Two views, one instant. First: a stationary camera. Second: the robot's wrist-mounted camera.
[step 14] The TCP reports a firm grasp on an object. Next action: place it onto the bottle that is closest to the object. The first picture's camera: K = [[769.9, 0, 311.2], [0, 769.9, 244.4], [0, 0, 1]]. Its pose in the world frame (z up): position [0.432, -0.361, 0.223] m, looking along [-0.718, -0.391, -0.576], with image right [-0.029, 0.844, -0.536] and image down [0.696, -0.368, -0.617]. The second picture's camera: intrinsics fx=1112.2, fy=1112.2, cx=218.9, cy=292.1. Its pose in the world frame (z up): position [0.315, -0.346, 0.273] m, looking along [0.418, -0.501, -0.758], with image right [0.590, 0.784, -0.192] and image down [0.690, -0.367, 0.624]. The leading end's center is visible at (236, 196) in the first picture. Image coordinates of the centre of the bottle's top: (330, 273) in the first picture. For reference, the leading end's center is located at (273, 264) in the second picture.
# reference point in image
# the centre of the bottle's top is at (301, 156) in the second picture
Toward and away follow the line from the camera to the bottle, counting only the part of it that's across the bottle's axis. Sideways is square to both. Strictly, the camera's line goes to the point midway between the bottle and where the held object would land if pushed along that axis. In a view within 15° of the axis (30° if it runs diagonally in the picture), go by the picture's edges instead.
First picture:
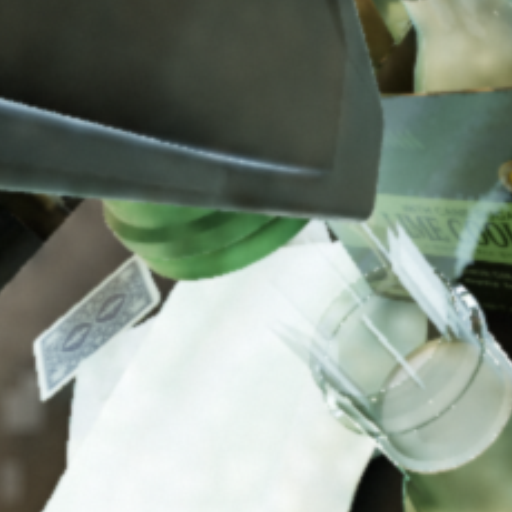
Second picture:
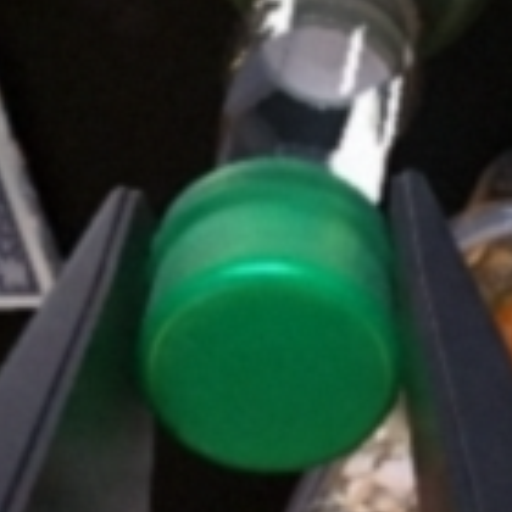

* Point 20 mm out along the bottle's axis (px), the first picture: (238, 168)
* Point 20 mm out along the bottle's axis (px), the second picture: (274, 259)
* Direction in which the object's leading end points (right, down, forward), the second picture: [0.07, -0.56, 0.83]
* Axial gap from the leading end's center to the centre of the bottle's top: 17.8 mm
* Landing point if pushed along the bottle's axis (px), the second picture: (297, 173)
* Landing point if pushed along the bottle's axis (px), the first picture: (319, 287)

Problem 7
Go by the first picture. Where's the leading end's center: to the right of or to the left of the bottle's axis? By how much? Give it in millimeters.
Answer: 2.3 mm left

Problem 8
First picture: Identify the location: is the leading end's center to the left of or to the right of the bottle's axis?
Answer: Left

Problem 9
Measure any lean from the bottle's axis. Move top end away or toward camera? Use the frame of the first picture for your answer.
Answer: away

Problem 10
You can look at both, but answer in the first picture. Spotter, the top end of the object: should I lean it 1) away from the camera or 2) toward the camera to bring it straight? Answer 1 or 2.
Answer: 1

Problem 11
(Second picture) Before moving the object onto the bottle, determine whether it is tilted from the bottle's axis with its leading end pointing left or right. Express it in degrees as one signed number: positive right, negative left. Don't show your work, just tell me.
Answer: -6

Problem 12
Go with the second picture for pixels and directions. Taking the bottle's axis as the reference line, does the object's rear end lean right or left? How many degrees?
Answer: 6° right
